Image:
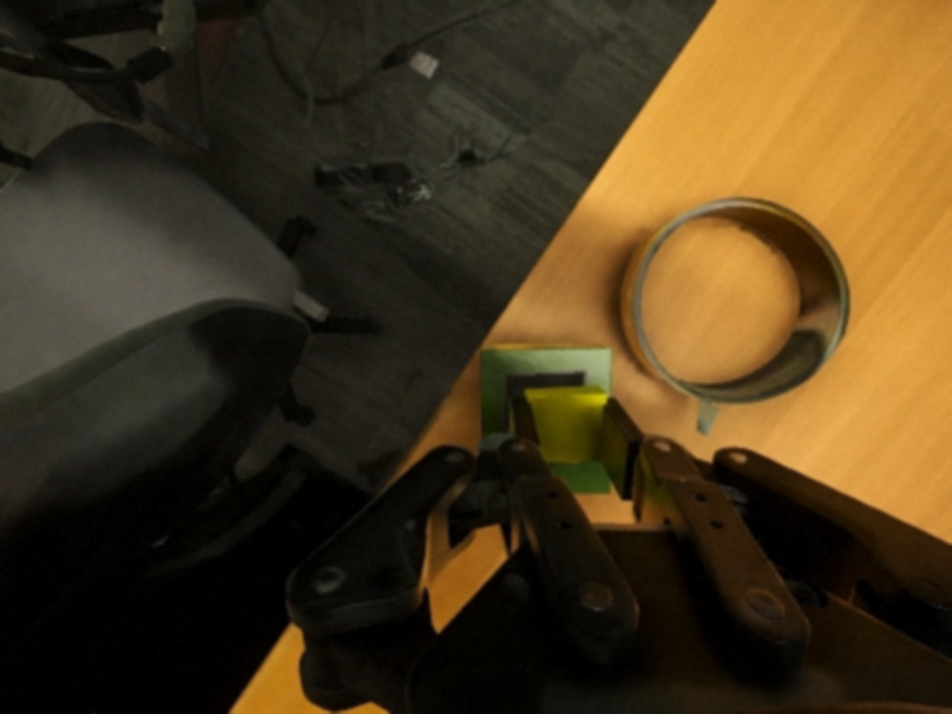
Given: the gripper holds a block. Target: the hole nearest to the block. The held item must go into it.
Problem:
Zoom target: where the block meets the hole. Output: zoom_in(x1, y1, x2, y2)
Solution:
zoom_in(430, 290, 650, 510)
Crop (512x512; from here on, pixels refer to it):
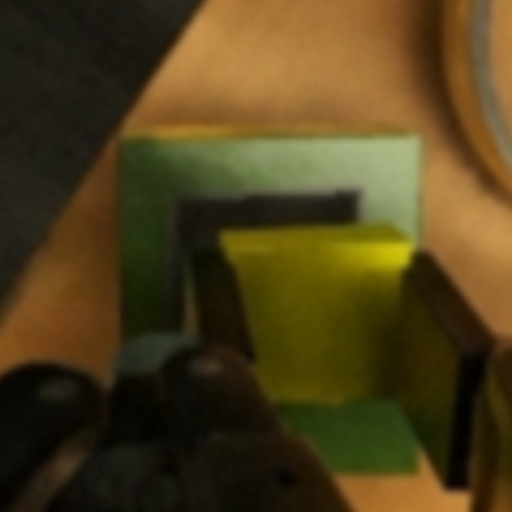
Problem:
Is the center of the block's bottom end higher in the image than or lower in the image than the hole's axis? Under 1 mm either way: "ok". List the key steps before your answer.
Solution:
Leading end at (297, 297), hole at (262, 275)
Gap along the axis ≈ 4.4 mm
Pushed straight in, it lands at (294, 291)
Its miss has a component of 16.2 px down in the image
Scale that way ≈ 5.52 px/mm
Offset = 16.2 / 5.52 = 2.9 mm
So: lower
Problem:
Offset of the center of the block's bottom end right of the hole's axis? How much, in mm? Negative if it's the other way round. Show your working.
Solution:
Leading end at (297, 297), hole at (262, 275)
Gap along the axis ≈ 4.4 mm
Pushed straight in, it lands at (294, 291)
Its miss has a component of 32.2 px right
Scale that way ≈ 5.61 px/mm
Offset = 32.2 / 5.61 = 5.7 mm
So: 5.7
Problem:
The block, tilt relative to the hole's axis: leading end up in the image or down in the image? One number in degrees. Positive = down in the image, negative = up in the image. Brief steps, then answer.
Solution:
Leading end at (297, 297)
10 mm back along its center line: (308, 316)
If it were straight, that would be at (306, 311)
The difference has a component of 4.4 px down in the image
At about 5.99 px/mm, that's 4.4 / 5.99 = 0.7 mm
Its back end leans asin(0.7 / 10) = 4° that way, so its leading end points up in the image
So: -4
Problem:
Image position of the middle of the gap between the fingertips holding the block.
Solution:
(301, 300)
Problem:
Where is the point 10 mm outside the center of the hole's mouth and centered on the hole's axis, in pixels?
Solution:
(268, 287)
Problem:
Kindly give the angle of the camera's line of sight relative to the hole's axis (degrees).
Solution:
13 degrees
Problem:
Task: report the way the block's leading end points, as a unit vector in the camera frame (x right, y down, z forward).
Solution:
[0.02, -0.16, 0.99]
